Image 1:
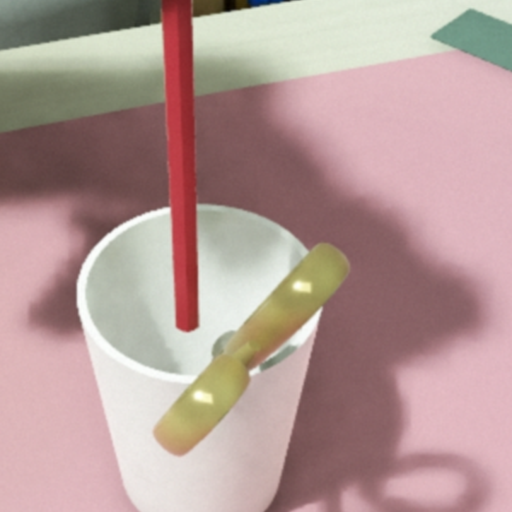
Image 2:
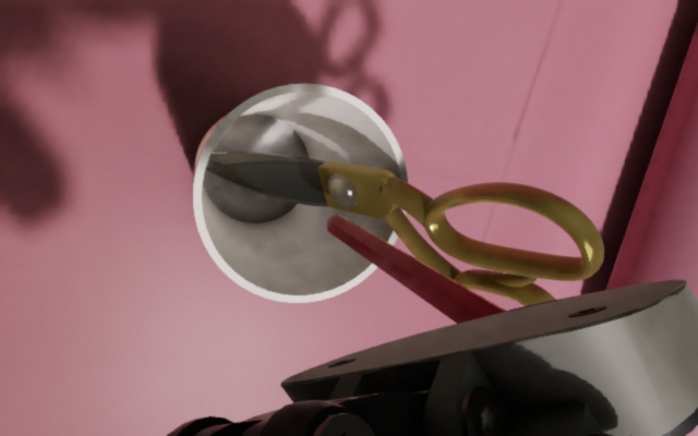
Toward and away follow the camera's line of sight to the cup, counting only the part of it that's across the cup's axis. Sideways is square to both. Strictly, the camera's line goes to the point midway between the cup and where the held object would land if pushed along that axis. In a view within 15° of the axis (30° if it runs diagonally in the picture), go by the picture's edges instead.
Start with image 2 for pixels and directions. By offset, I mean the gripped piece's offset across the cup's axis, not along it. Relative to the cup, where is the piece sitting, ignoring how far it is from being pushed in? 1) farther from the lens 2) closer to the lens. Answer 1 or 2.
1
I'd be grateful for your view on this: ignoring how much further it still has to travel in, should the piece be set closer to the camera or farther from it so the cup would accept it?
closer
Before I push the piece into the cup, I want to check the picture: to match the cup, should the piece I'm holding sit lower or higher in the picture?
higher
